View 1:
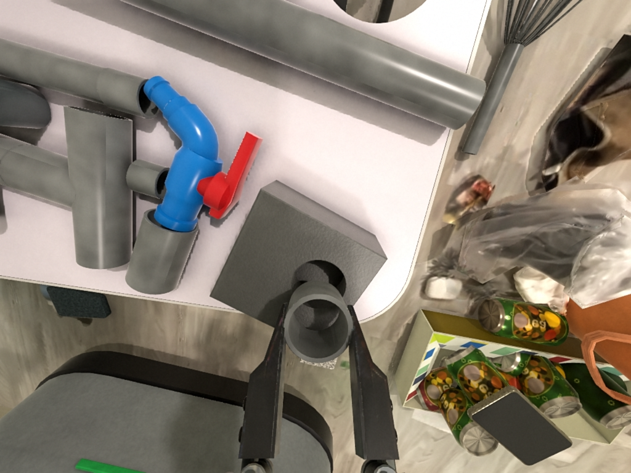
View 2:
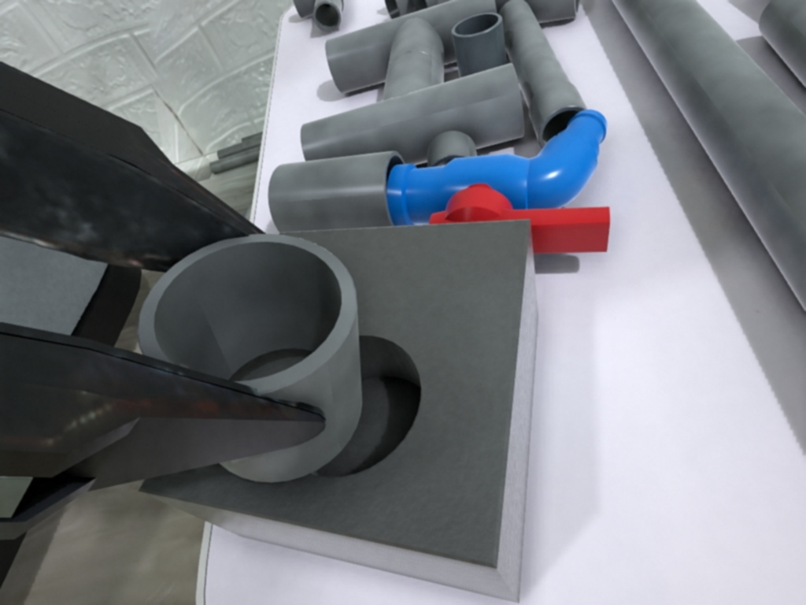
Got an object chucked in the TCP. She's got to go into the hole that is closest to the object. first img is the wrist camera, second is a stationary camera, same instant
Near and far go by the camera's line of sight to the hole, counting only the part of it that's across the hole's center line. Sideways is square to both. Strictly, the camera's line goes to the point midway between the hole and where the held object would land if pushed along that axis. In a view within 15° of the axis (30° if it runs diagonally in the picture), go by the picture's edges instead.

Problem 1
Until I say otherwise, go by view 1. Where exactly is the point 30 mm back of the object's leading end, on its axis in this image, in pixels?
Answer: (318, 326)
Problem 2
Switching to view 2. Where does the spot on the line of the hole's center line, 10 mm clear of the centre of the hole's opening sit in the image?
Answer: (328, 376)
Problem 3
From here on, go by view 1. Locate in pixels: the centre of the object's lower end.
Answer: (316, 307)
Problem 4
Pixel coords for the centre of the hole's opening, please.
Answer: (318, 285)
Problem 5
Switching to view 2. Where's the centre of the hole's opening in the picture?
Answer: (346, 399)
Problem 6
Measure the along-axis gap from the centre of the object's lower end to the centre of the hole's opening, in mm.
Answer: 5.8 mm
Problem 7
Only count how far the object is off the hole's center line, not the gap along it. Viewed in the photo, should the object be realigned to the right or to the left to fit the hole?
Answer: Right
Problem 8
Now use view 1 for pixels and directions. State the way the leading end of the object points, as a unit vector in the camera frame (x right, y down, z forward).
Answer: [-0.02, -0.02, 1.00]
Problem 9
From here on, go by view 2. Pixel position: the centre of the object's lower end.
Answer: (284, 403)
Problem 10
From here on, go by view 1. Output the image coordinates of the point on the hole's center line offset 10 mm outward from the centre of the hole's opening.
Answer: (317, 294)
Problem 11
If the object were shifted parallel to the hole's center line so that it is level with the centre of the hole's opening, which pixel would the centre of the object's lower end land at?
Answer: (316, 302)
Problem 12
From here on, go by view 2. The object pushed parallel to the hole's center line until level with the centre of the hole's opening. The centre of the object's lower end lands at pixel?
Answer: (296, 415)
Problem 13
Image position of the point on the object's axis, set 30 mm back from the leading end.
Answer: (254, 314)
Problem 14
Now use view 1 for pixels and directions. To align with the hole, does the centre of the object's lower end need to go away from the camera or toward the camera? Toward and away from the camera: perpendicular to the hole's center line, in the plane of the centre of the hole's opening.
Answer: Toward
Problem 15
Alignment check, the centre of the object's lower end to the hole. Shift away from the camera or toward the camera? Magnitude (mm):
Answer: Toward, 11.9 mm
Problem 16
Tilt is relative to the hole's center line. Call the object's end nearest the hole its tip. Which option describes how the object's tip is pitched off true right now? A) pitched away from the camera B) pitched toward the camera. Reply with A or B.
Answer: A
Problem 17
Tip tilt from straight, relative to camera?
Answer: 18° away from the camera.
